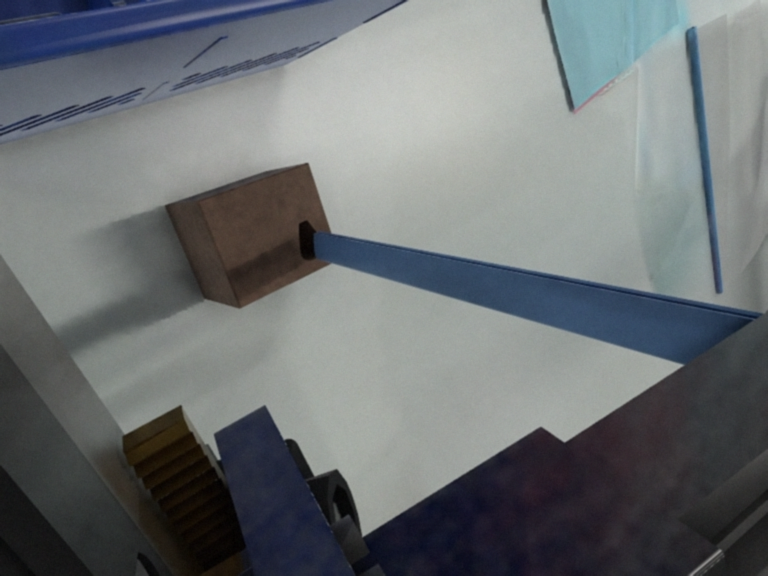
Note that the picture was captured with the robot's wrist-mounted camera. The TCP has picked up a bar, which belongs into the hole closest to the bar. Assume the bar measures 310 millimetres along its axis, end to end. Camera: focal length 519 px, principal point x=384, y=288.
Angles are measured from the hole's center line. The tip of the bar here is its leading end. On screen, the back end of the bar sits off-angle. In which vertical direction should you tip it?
Up

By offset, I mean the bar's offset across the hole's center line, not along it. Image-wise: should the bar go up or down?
Up

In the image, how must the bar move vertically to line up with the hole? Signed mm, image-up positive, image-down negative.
+2.2 mm

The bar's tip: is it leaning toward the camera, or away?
away

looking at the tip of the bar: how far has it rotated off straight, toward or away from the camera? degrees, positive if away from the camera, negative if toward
+5°

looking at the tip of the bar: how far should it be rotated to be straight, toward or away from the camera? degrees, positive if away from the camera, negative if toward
-5°
